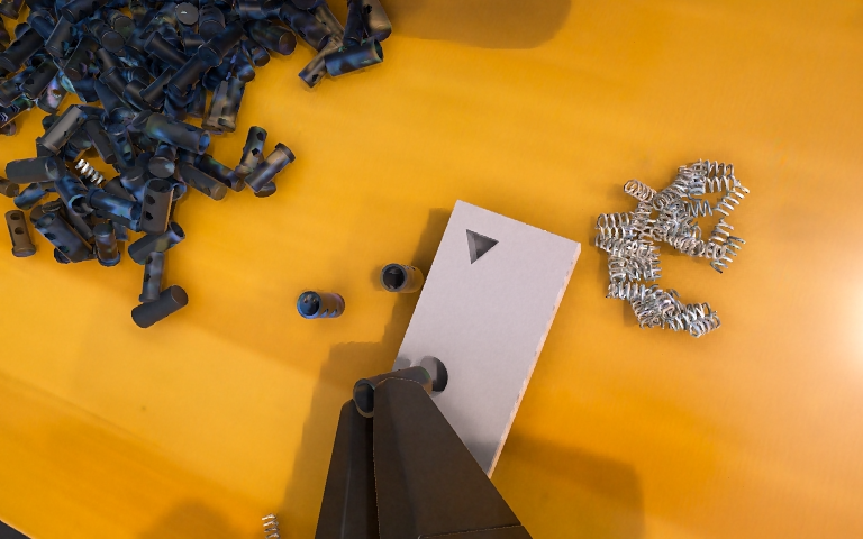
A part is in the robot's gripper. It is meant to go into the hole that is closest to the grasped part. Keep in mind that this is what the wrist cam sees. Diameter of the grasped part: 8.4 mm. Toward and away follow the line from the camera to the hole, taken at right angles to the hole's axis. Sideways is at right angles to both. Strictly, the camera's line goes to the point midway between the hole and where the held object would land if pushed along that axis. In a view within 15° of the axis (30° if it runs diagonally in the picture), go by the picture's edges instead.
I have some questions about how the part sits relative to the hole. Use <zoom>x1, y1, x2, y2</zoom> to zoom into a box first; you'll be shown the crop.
<zoom>330, 280, 480, 430</zoom>
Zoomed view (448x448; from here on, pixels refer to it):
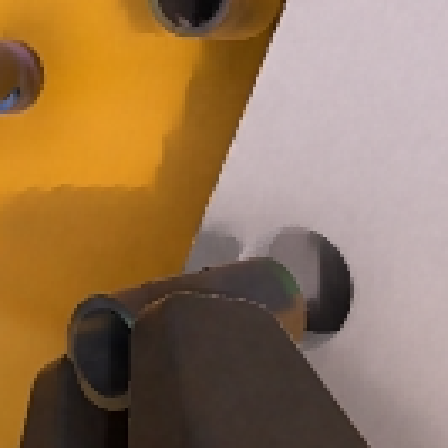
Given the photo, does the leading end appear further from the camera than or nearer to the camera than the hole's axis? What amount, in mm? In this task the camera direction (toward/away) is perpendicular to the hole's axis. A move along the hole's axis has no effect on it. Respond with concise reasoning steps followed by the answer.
Leading end at [267, 307], hole at [291, 289]
Gap along the axis ≈ 15.7 mm
Pushed straight in, it lands at [316, 282]
Its miss has a component of 25.0 px nearer to the camera
Scale that way ≈ 10.72 px/mm
Offset = 25.0 / 10.72 = 2.3 mm
=> Nearer, 2.3 mm
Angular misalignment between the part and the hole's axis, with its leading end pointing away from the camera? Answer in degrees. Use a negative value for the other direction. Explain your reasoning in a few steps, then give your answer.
Leading end at [267, 307]
10 mm back along its center line: [182, 331]
If it were straight, that would be at [231, 326]
The difference has a component of 50.2 px further from the camera
At about 12.55 px/mm, that's 50.2 / 12.55 = 4.0 mm
Its rear end leans asin(4.0 / 10) = 24° that way, so its leading end points nearer to the camera
=> -24
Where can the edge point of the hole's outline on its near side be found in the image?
[346, 261]
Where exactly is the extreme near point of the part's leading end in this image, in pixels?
[302, 286]
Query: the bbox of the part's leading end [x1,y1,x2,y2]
[229, 255, 308, 359]
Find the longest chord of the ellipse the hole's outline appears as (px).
127 px
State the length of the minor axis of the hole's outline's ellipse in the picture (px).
119 px
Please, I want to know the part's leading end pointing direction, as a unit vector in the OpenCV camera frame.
[0.63, -0.03, 0.77]
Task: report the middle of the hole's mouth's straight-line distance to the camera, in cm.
15.6 cm
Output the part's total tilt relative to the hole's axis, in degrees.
25°
